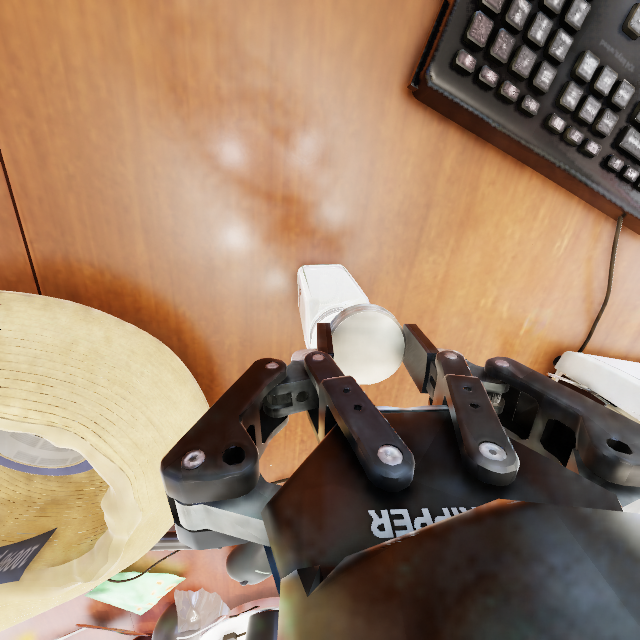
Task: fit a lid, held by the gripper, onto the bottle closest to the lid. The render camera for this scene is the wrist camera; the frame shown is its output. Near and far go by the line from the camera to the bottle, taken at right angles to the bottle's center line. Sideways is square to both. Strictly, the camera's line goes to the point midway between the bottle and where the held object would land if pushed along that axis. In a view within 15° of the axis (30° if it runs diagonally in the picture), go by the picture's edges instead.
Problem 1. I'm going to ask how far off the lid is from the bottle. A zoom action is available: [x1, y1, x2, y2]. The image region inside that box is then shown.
[290, 260, 440, 410]
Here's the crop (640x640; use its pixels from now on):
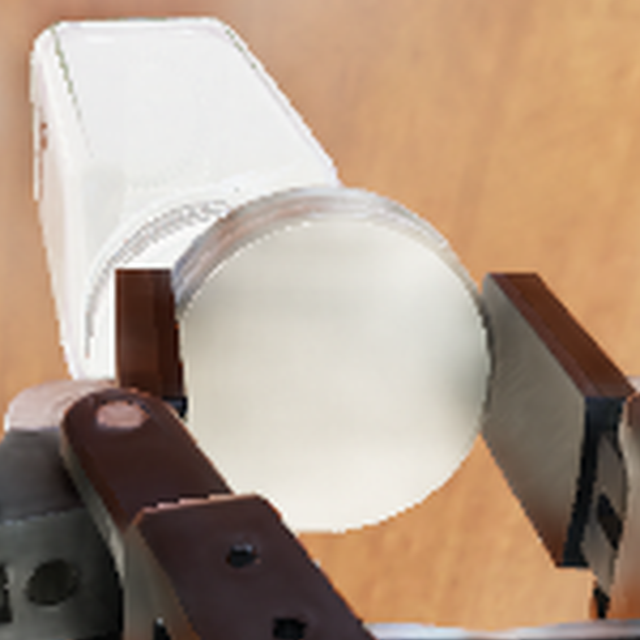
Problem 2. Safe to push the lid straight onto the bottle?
Not yet. Tilt the lid's tail end 12.1 deg away from the camera, pivoting on its leading end. Move the lid 10 mm left. Then guide it straight on.
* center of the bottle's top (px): (236, 360)
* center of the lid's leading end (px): (312, 348)
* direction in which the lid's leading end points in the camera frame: [-0.04, -0.25, 0.97]
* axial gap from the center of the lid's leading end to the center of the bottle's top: 5 mm
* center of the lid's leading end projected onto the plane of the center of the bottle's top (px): (302, 328)
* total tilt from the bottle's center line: 12.1 deg
